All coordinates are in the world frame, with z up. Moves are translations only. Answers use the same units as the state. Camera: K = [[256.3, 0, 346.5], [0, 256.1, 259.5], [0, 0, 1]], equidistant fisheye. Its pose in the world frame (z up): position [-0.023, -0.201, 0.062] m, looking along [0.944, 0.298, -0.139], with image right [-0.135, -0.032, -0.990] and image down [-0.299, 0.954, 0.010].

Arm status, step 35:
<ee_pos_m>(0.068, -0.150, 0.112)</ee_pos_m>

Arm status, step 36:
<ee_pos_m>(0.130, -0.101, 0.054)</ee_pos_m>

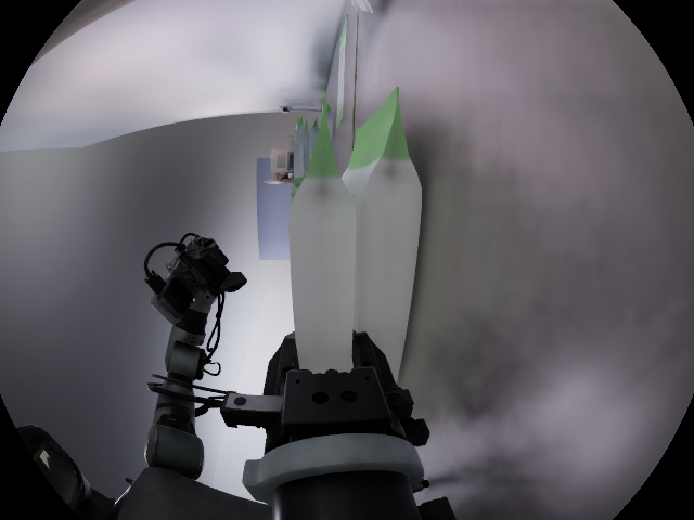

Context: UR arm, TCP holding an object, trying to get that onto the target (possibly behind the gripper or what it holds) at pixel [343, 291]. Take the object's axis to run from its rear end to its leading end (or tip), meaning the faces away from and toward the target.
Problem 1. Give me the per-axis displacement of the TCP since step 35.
(0.062, 0.049, -0.058)
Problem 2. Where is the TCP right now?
(0.130, -0.101, 0.054)
